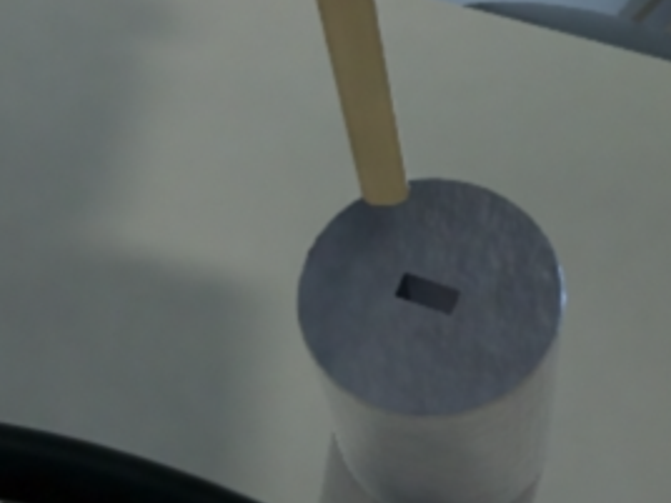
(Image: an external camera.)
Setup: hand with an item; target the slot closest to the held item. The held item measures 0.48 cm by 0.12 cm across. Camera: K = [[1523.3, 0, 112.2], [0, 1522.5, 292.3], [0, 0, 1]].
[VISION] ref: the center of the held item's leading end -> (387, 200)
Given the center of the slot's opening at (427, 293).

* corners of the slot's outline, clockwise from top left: (404, 272), (461, 291), (451, 315), (394, 295)
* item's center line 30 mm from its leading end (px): (354, 39)
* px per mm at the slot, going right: 9.2
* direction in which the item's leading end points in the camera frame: [0.25, 0.42, 0.87]

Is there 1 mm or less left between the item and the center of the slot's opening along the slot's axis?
no
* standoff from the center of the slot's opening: 13.7 mm
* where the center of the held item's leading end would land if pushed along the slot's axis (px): (396, 253)

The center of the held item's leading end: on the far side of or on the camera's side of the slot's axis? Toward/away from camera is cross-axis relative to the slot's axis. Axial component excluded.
far side

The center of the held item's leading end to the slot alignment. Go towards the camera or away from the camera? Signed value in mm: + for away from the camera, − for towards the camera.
-5.4

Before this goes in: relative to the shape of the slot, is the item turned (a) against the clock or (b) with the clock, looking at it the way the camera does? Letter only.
a

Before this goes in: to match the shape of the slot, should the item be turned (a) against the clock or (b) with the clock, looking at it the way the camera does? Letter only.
b

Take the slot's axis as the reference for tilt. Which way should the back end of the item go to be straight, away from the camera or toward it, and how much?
Toward the camera, 2 degrees.

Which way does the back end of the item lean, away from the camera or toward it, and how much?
Away from the camera, 2 degrees.
